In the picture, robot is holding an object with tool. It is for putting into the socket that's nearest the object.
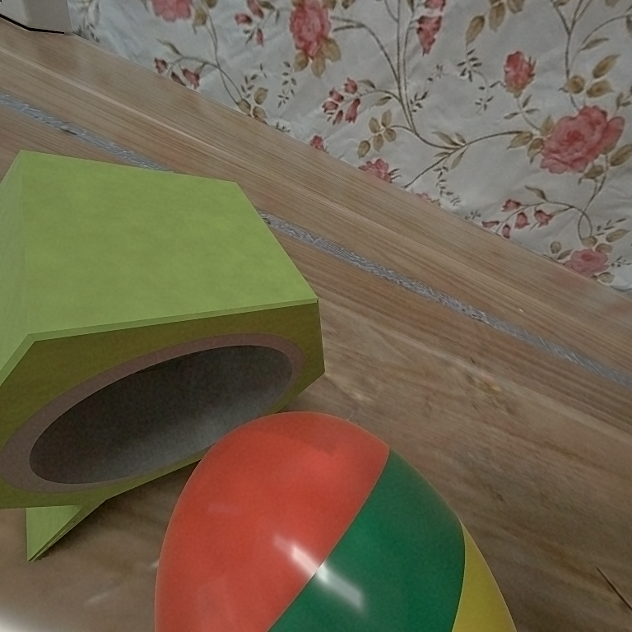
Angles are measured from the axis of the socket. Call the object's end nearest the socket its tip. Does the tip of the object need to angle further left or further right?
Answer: Further right
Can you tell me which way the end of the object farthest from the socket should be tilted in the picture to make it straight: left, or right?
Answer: Left
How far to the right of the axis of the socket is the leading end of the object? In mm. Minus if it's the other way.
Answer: +5
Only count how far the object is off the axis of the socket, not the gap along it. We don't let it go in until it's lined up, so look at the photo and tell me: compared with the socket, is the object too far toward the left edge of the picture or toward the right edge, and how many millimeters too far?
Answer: Toward the right edge, 5 mm
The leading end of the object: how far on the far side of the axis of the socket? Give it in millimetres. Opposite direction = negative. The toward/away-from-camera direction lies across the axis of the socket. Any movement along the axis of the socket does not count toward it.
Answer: -2
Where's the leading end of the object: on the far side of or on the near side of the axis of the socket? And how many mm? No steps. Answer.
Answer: Near side, 2 mm
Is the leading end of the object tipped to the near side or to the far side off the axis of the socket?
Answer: Near side
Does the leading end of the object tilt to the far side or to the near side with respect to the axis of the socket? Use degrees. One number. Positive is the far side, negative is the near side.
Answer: -4
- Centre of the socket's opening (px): (189, 418)
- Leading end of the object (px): (221, 440)
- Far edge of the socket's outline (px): (203, 449)
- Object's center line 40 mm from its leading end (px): (341, 600)
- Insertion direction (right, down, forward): [-0.49, -0.73, 0.47]
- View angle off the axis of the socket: 68 degrees
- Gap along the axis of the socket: 9 mm
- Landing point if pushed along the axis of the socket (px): (209, 406)
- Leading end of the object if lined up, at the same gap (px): (200, 452)
